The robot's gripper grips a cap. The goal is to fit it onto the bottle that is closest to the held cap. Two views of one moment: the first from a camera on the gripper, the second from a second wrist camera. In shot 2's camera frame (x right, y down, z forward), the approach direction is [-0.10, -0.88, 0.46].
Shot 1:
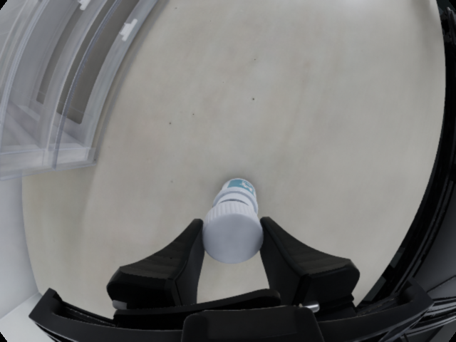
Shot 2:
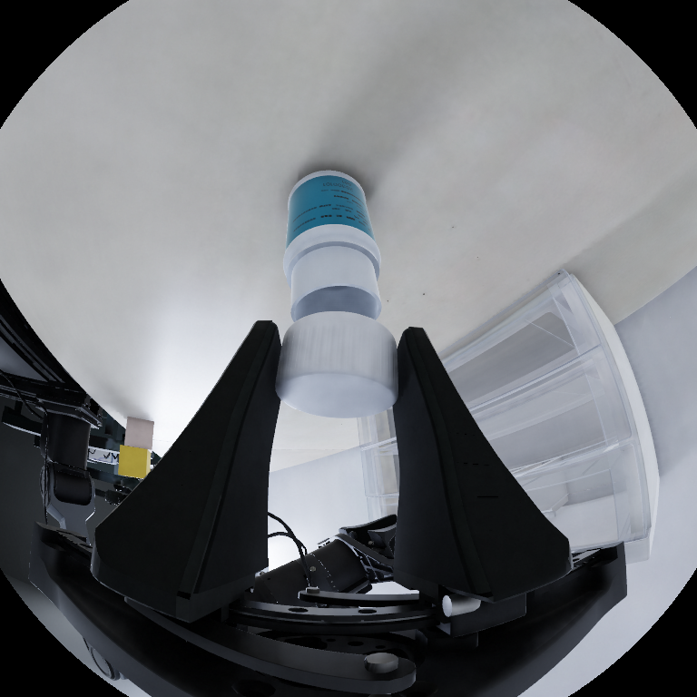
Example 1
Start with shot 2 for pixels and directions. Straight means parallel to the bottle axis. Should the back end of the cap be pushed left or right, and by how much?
Right, 8°
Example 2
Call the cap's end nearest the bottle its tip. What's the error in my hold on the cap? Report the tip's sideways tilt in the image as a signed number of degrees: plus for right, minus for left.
8°
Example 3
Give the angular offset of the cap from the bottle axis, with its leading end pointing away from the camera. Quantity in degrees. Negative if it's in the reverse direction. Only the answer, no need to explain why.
5
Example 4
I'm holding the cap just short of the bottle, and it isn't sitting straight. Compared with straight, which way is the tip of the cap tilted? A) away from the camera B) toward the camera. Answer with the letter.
A
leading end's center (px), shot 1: (231, 226)
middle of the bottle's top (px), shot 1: (232, 219)
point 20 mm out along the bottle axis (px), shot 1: (230, 231)
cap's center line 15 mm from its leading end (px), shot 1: (232, 238)
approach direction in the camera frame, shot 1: [0.10, -0.12, 0.99]
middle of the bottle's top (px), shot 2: (336, 313)
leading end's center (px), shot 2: (339, 346)
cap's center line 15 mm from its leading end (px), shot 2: (336, 390)
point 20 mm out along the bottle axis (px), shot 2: (341, 367)
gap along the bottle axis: 12.8 mm
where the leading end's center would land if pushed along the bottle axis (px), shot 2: (336, 313)
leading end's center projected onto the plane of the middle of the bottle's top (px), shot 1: (232, 219)
